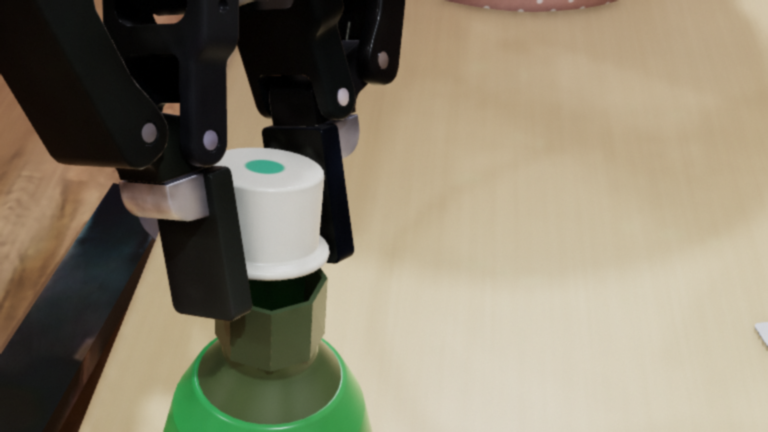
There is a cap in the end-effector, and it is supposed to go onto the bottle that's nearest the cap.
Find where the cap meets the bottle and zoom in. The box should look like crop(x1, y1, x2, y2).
crop(110, 170, 340, 400)
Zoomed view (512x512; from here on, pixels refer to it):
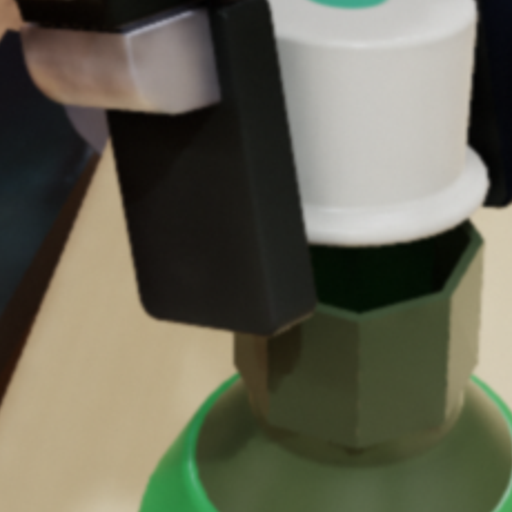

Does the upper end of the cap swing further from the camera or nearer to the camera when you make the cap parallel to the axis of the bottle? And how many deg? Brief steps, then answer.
If it were straight, the cap would be seen about 52° from end-on
It's seen about 66° from end-on
Its upper end leans 66 - 52 = 14° further from the camera, so its bottom points nearer to the camera
=> 14° nearer

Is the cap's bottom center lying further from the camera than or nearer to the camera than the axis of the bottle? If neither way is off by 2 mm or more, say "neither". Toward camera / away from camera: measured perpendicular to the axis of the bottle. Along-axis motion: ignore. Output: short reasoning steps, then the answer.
Bottom at (332,180), bottle at (358,239)
Gap along the axis ≈ 6.7 mm
Pushed straight on, it lands at (332,225)
Its miss has a component of 14.1 px further from the camera
Scale that way ≈ 5.38 px/mm
Offset = 14.1 / 5.38 = 2.6 mm
=> Further

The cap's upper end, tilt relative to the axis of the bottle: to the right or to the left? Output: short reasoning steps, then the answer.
Bottom at (332,180)
20 mm back along its center line: (343,20)
If it were straight, that would be at (334,40)
The difference has a component of 8.7 px to the right
At about 8.92 px/mm, that's 8.7 / 8.92 = 1.0 mm
Its upper end leans asin(1.0 / 20) = 3° that way, so its bottom points to the left
=> Right

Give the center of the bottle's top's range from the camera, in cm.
30.8 cm

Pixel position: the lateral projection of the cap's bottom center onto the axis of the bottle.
(359,195)
